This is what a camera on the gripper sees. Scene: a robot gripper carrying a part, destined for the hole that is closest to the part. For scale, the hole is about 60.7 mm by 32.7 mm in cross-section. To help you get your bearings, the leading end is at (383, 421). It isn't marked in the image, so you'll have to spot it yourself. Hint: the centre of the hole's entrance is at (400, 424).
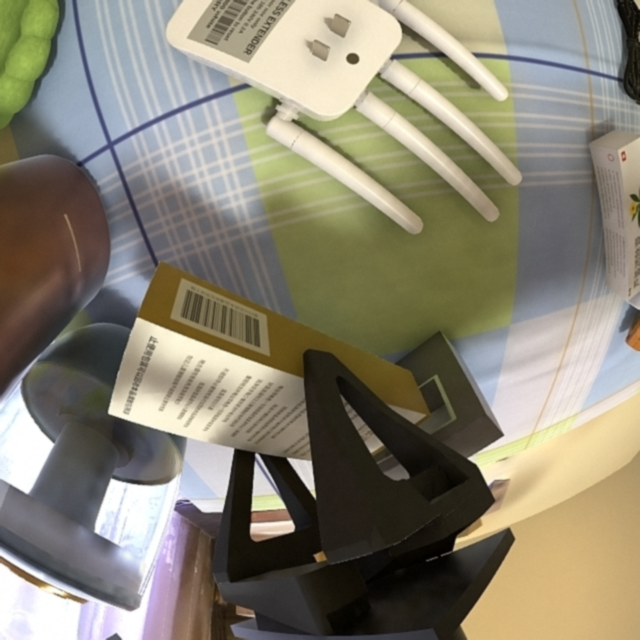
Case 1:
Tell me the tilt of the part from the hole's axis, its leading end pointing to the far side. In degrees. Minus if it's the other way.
5
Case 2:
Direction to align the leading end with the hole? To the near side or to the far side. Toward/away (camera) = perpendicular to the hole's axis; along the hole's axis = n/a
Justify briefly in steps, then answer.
Leading end at (383, 421), hole at (400, 424)
Gap along the axis ≈ 7.8 mm
Pushed straight in, it lands at (390, 426)
Its miss has a component of 6.5 px to the far side
Scale that way ≈ 1.19 px/mm
Offset = 6.5 / 1.19 = 5.5 mm
So: Near side
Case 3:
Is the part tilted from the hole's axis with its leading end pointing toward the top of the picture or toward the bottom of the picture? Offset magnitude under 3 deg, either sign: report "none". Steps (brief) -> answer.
Leading end at (383, 421)
50 mm back along its center line: (317, 404)
If it were straight, that would be at (325, 380)
The difference has a component of 24.1 px toward the bottom of the picture
At about 1.99 px/mm, that's 24.1 / 1.99 = 12.1 mm
Its back end leans asin(12.1 / 50) = 14° that way, so its leading end points toward the top of the picture
So: Up
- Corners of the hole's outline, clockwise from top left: (357, 427), (433, 378), (451, 419), (364, 468)
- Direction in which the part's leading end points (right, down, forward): [0.78, 0.36, 0.51]
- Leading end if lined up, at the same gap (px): (392, 419)
